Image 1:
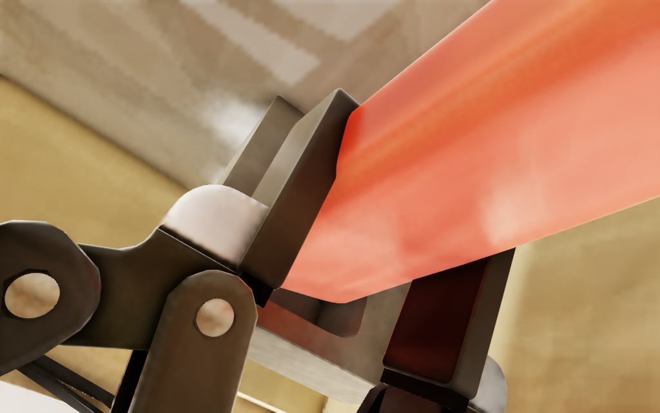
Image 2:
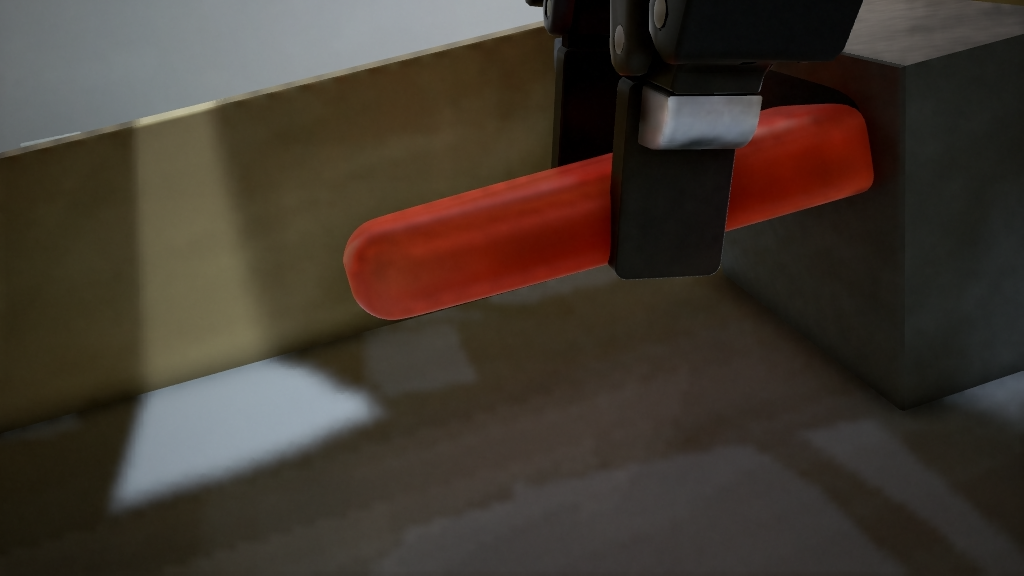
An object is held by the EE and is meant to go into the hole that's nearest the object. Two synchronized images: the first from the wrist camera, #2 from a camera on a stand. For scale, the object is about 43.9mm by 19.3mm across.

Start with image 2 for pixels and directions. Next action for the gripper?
Turn the object 12.6° clockwise, as seen from its tail end. Shift the object 6 mm up in the image and 3 mm away from the camera. Then slide it straight in.
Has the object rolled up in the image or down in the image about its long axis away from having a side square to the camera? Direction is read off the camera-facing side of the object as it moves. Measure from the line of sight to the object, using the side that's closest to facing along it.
down
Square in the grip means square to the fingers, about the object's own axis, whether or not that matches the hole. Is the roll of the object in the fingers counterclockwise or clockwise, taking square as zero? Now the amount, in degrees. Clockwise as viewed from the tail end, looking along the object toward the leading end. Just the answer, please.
12.5° counterclockwise
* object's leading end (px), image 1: [295, 260]
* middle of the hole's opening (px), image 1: [305, 280]
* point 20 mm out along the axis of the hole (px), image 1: [342, 263]
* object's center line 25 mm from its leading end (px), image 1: [341, 234]
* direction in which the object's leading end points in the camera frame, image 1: [-0.54, 0.37, 0.76]
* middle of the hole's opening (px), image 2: [801, 124]
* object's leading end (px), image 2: [814, 147]
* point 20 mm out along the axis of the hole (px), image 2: [720, 147]
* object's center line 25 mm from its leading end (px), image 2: [711, 176]
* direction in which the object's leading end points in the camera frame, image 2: [0.95, -0.28, 0.14]
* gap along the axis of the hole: 0 mm
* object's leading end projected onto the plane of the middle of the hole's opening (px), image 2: [815, 146]
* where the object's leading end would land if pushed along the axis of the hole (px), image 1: [295, 260]
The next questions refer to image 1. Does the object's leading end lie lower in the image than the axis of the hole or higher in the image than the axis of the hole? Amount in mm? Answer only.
7 mm higher
